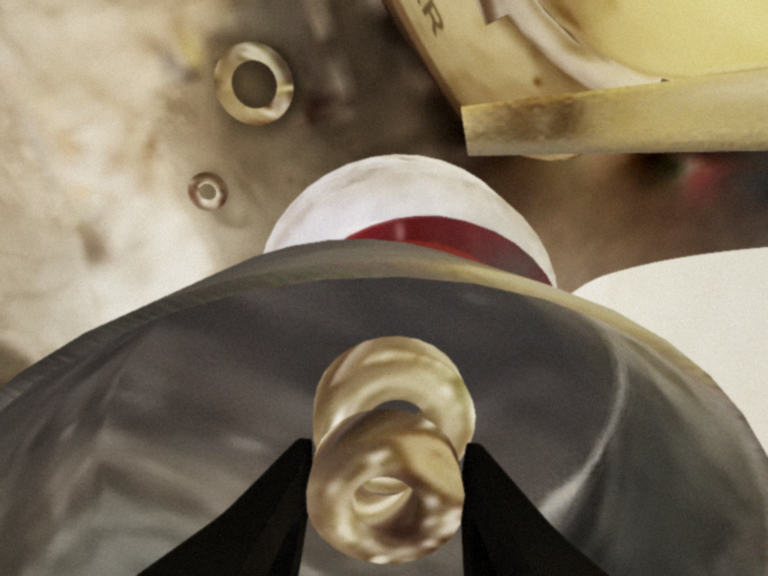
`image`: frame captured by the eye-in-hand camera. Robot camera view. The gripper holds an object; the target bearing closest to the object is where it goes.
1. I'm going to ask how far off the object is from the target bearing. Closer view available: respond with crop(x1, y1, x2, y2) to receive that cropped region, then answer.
crop(240, 266, 550, 576)
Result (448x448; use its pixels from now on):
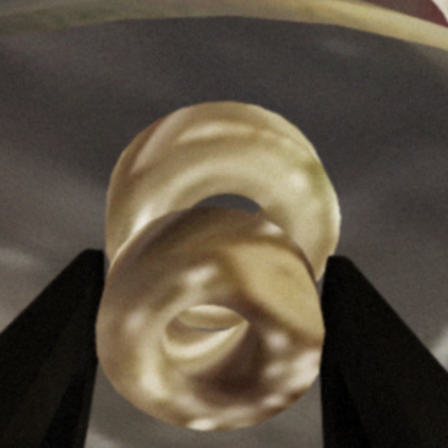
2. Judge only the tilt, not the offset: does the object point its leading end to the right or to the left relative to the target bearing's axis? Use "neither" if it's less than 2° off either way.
Right
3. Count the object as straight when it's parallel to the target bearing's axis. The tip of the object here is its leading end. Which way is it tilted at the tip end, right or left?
right
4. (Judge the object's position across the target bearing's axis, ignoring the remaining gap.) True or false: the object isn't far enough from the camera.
False
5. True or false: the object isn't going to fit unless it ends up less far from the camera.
True
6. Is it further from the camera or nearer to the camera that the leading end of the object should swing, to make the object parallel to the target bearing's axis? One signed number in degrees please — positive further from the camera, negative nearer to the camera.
-1
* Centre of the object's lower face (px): [211, 297]
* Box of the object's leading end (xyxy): [106, 206, 317, 378]
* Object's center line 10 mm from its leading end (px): [209, 343]
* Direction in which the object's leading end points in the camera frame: [0.04, -0.34, 0.94]
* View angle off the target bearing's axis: 36°
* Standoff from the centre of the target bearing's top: 8.5 mm
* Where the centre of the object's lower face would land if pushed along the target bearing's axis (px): [206, 263]
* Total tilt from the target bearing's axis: 8°
